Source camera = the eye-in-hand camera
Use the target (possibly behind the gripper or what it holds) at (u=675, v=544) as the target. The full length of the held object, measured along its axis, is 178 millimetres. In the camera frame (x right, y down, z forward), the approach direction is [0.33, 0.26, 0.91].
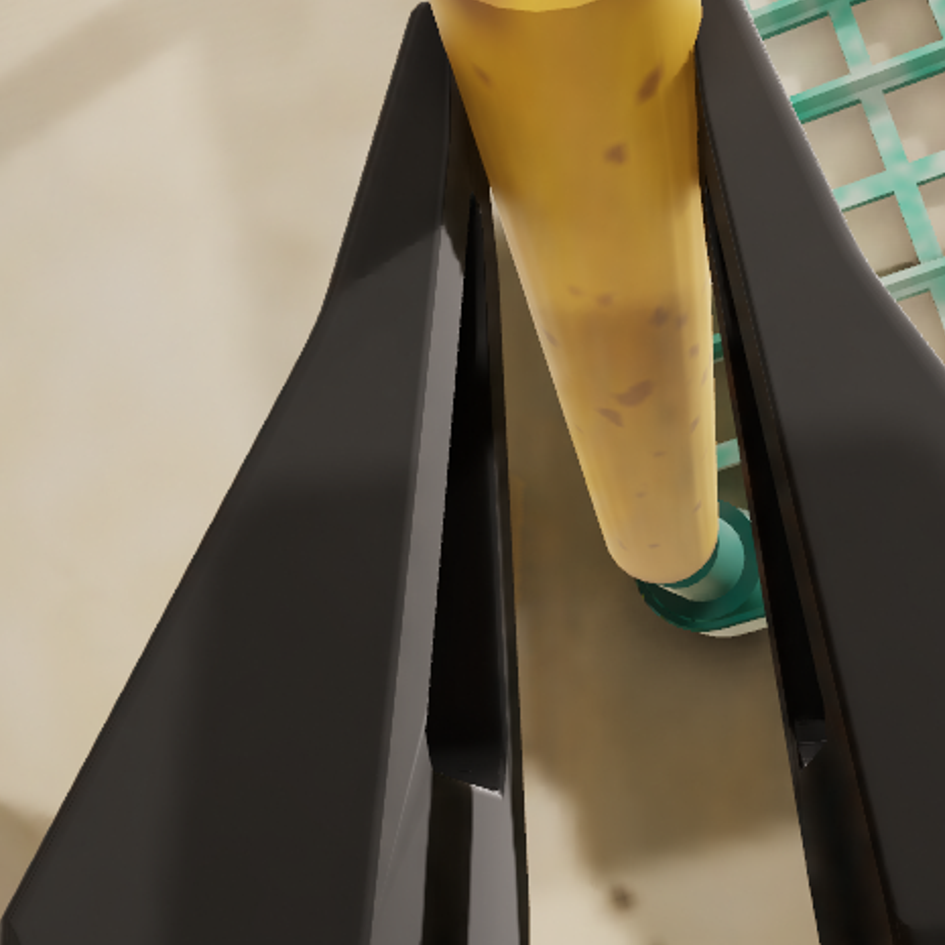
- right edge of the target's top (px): [719, 542]
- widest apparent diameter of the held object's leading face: 115 px
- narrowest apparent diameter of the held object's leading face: 112 px
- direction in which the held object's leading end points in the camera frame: [0.14, 0.37, 0.92]
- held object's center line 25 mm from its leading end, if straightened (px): [623, 506]
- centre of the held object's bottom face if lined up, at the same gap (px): [662, 537]
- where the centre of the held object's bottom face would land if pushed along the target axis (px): [673, 534]

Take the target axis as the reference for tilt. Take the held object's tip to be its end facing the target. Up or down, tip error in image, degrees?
Down 6°

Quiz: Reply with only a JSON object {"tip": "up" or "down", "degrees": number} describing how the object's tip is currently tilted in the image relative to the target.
{"tip": "down", "degrees": 6}

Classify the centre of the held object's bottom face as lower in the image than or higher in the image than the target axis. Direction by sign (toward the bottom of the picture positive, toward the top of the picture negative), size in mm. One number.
-1.8

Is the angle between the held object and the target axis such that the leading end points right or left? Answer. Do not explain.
left

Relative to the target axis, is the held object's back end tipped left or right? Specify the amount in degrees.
11 degrees right
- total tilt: 13 degrees
